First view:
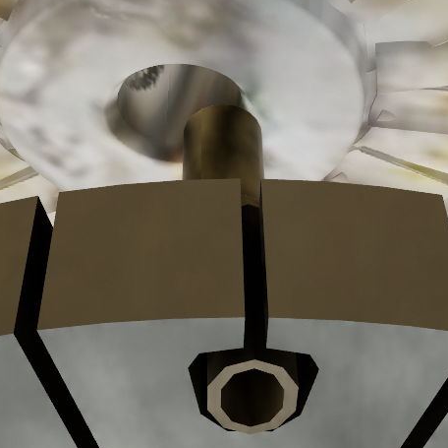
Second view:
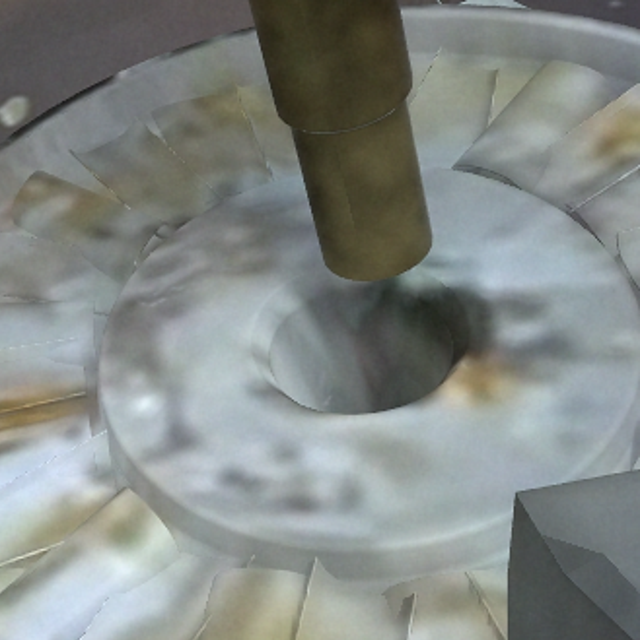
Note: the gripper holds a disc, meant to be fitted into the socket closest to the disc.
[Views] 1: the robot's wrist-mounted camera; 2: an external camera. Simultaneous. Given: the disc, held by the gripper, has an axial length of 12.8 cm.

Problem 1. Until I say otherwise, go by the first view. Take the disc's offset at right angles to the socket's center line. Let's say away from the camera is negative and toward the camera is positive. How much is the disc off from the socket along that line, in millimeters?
+3.2 mm
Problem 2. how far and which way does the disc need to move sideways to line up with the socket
7.5 mm left
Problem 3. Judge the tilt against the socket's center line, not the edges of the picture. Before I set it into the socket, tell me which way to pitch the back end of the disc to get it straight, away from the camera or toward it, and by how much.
Away from the camera by 9°
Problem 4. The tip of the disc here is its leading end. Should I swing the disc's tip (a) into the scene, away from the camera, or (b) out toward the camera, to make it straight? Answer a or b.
b
